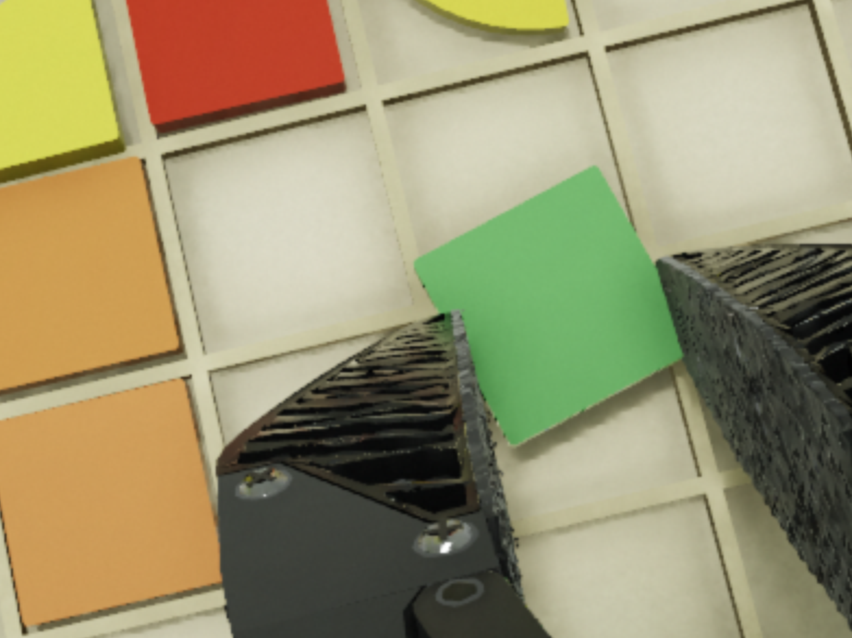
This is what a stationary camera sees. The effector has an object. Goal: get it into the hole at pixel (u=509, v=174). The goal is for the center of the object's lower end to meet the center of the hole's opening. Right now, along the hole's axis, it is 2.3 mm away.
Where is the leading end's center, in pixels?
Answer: (552, 309)
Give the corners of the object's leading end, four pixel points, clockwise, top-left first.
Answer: (412, 267), (593, 171), (696, 351), (511, 449)
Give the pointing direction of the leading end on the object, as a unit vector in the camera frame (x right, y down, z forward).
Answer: [0.10, 0.16, 0.98]
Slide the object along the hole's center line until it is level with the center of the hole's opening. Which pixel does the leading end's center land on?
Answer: (551, 311)
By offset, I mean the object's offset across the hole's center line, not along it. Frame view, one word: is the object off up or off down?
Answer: down
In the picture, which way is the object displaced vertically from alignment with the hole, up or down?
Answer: Down
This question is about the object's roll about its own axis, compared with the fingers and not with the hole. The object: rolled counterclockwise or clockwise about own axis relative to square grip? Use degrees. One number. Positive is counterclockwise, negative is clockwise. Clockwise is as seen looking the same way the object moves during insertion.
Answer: 14
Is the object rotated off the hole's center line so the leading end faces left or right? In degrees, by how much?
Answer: right, 1°
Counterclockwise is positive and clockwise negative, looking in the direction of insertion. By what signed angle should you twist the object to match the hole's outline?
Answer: -15°
